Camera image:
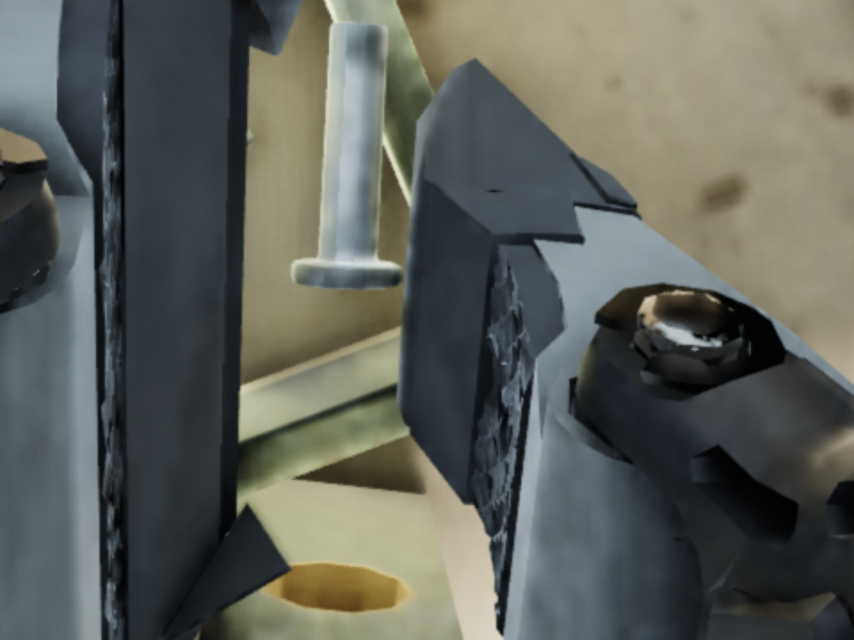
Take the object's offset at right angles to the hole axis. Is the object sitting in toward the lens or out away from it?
in
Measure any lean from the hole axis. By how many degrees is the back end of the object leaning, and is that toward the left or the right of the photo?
4°, toward the left.
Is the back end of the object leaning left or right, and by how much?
Left, 4°
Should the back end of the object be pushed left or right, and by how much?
Right, 4°
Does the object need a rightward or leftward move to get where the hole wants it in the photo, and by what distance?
Rightward, 2 mm
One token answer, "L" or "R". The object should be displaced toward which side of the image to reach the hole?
R
